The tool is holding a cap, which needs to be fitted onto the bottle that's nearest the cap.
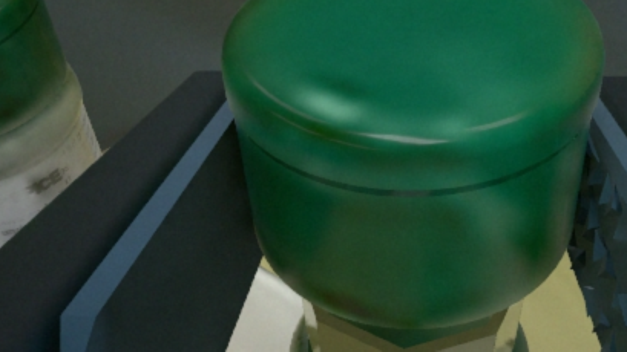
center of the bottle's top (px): [411, 254]
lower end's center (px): [411, 203]
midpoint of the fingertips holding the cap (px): [411, 153]
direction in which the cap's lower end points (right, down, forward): [0.03, 0.78, 0.63]
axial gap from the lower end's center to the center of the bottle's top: 13 mm
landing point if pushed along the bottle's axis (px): [410, 271]
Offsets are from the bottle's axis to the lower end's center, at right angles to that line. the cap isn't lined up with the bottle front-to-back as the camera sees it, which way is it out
forward, toward the camera
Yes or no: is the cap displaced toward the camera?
Yes
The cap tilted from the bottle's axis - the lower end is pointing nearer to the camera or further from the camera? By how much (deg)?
6° nearer
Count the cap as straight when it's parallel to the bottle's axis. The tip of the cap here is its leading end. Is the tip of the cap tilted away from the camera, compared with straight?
No
